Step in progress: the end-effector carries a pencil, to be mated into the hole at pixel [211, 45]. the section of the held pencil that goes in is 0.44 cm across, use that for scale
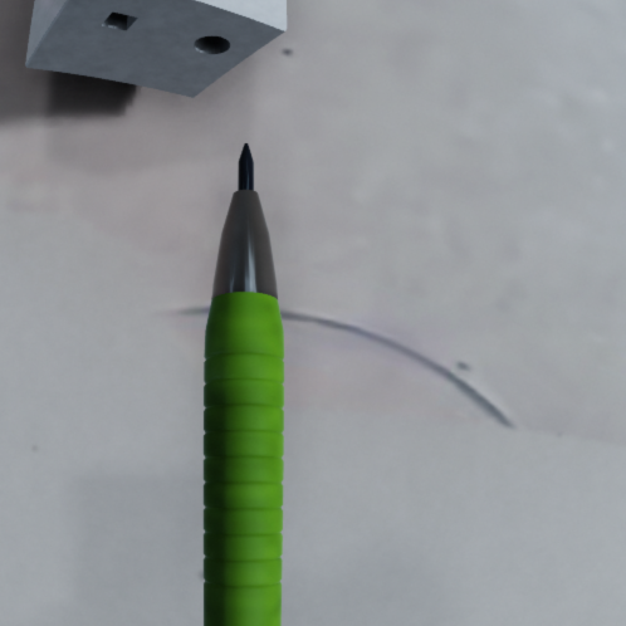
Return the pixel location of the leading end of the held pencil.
x=246, y=144
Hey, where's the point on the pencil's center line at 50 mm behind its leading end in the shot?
x=241, y=518
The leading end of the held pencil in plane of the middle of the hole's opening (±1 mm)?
No
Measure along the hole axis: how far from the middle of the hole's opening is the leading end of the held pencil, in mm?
18 mm
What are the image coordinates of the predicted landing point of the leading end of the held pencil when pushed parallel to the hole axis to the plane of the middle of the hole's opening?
x=247, y=38
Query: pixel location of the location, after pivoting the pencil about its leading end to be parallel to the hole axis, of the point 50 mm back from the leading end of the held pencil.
x=243, y=515
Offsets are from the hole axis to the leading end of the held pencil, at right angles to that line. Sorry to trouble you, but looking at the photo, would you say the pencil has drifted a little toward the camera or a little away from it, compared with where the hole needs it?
toward
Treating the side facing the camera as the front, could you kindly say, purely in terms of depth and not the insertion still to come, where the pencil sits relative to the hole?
In front of it
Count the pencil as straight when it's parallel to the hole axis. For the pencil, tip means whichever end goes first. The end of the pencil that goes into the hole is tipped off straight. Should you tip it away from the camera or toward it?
toward
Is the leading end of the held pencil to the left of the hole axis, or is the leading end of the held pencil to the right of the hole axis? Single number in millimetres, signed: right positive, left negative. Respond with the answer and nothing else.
5
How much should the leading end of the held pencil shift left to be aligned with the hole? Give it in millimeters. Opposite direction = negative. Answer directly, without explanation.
5
